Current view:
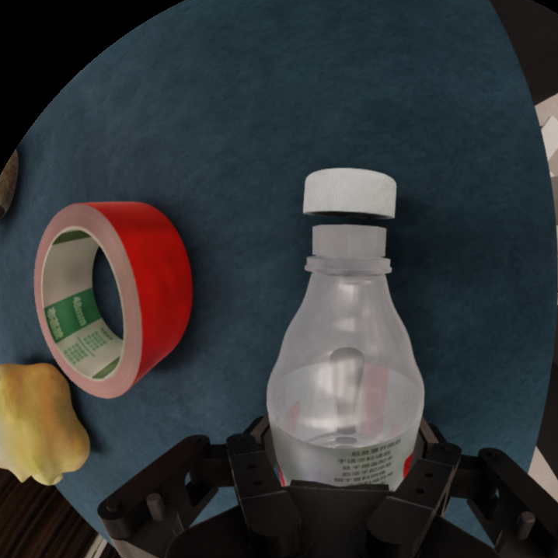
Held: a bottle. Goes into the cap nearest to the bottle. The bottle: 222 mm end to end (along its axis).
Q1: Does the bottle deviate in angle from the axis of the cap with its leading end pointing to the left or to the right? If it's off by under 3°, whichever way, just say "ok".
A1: ok

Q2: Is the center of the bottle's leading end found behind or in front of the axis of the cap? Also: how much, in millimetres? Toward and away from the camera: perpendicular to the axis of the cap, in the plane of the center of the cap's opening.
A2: Hard to tell from this view: probably between 7 mm in front and 17 mm behind. I'd look again from closer, or from another side.

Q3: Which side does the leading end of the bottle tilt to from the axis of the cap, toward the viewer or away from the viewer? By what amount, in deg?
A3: 1° away

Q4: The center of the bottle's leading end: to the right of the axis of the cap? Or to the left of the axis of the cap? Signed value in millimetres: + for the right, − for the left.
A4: 1
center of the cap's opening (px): (348, 214)
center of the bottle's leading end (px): (349, 226)
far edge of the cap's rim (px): (348, 216)
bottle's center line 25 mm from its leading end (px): (347, 292)
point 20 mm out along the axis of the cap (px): (345, 269)
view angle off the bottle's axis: 87°
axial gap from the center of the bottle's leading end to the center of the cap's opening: 4 mm
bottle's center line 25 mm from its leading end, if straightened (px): (345, 292)
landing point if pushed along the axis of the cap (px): (350, 215)
